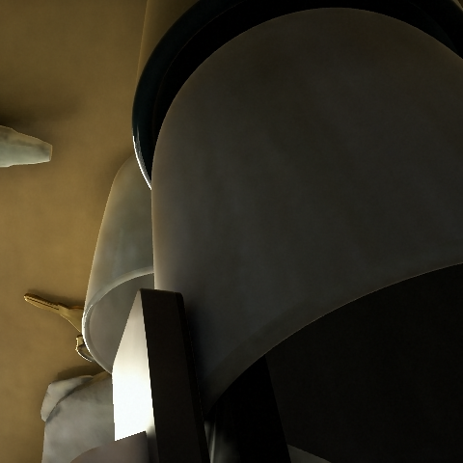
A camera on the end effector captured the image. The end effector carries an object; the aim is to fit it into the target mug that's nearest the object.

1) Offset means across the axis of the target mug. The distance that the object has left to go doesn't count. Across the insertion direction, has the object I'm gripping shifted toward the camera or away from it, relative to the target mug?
It has shifted toward the camera.

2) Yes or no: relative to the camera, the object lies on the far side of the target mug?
No

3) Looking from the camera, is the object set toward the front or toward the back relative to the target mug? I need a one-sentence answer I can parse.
It is set toward the front.

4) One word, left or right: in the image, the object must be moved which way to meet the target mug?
right

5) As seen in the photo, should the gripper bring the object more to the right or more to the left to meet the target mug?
It should bring it more to the right.

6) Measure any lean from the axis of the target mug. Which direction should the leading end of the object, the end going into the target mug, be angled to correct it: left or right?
right
